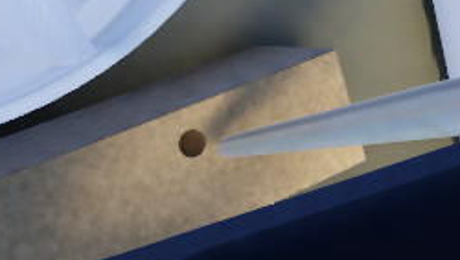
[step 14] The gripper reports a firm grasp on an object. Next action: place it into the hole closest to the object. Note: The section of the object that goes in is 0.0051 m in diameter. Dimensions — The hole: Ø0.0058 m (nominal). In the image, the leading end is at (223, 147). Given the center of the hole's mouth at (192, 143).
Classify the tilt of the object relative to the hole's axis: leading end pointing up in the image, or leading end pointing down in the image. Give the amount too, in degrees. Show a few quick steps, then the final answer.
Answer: Leading end at (223, 147)
50 mm back along its center line: (360, 124)
If it were straight, that would be at (368, 180)
The difference has a component of 53.1 px up in the image
At about 6.78 px/mm, that's 53.1 / 6.78 = 7.8 mm
Its back end leans asin(7.8 / 50) = 9° that way, so its leading end points down in the image
=> 9° down
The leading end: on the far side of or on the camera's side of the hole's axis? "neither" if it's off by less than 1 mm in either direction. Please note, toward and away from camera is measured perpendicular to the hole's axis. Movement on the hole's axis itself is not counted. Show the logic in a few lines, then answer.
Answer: Leading end at (223, 147), hole at (192, 143)
Gap along the axis ≈ 19.8 mm
Pushed straight in, it lands at (181, 138)
Its miss has a component of 11.8 px towards the camera
Scale that way ≈ 4.63 px/mm
Offset = 11.8 / 4.63 = 2.5 mm
=> Camera's side
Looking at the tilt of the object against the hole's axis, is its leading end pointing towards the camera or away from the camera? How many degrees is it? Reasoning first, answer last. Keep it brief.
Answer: Leading end at (223, 147)
50 mm back along its center line: (360, 124)
If it were straight, that would be at (368, 180)
The difference has a component of 18.1 px towards the camera
At about 5.65 px/mm, that's 18.1 / 5.65 = 3.2 mm
Its back end leans asin(3.2 / 50) = 4° that way, so its leading end points away from the camera
=> 4° away
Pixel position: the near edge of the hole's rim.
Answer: (179, 140)
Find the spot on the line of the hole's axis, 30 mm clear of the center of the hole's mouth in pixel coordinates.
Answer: (259, 159)
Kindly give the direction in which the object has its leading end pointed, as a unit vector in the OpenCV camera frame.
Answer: [-0.58, 0.13, 0.80]
